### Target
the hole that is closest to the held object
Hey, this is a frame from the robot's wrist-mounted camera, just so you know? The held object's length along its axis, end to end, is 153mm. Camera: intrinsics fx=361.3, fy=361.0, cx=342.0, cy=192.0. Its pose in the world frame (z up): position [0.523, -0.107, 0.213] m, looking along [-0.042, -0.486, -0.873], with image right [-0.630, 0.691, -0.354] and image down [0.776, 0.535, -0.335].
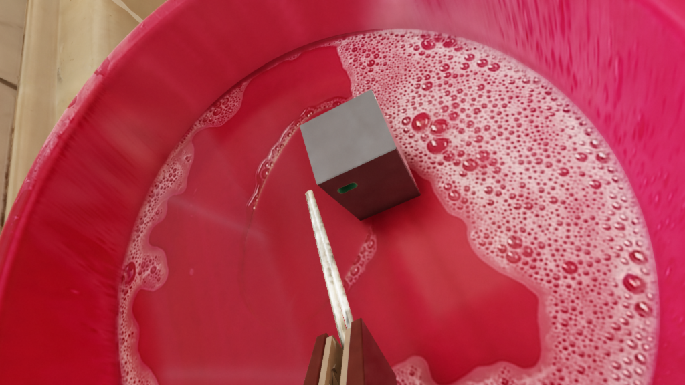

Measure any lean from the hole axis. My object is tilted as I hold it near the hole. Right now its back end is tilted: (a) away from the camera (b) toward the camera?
b
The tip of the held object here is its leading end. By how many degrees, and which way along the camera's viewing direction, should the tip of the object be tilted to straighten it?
8° toward the camera
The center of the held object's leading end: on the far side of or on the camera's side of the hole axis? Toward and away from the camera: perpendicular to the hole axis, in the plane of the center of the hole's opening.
Camera's side
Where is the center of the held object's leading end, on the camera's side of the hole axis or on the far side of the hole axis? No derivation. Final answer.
Camera's side
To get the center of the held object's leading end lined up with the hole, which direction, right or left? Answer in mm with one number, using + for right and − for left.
16.1
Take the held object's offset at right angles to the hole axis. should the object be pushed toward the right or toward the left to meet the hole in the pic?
toward the right
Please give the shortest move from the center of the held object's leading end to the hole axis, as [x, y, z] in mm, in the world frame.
[-10.4, 6.1, -16.7]
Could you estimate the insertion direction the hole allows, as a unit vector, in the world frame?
[-0.51, -0.86, 0.00]
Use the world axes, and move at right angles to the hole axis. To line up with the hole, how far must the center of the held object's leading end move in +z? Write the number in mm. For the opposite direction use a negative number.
-16.7
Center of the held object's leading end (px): (308, 191)
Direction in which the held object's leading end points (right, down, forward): [-0.27, -0.78, 0.56]
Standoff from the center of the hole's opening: 2.8 mm
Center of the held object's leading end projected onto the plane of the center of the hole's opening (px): (307, 185)
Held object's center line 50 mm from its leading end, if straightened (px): (343, 315)
